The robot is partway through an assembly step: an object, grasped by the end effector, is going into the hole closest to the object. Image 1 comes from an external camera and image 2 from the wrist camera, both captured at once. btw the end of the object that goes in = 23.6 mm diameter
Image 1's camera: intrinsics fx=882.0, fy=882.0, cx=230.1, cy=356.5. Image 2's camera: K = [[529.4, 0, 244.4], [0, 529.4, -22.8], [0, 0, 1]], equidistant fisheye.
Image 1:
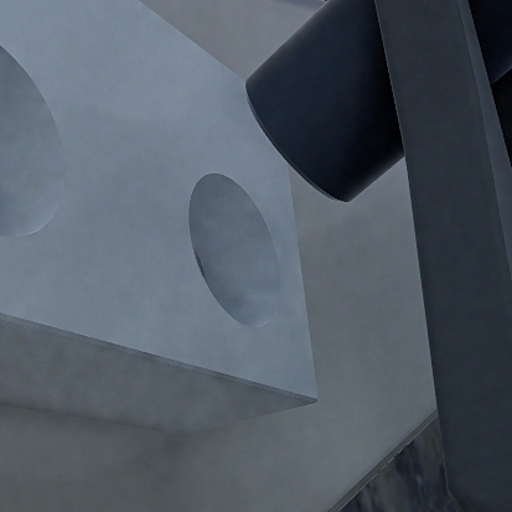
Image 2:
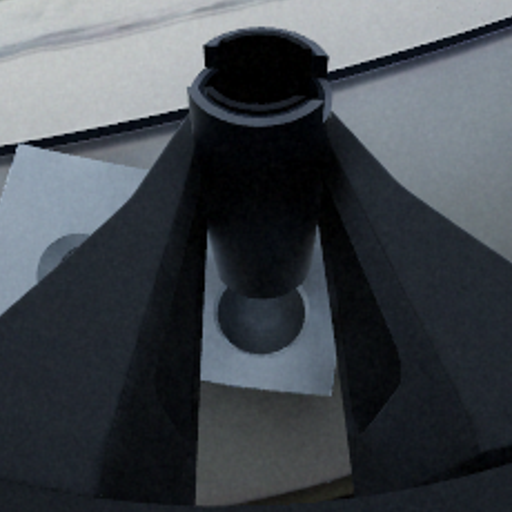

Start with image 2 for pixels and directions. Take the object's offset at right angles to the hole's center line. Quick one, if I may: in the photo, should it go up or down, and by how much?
Down, 12.7 mm
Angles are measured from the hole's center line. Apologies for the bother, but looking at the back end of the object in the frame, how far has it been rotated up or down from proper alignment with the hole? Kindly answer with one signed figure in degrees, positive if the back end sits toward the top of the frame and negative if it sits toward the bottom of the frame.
+20°
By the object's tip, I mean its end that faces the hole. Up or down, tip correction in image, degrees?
Up 20°
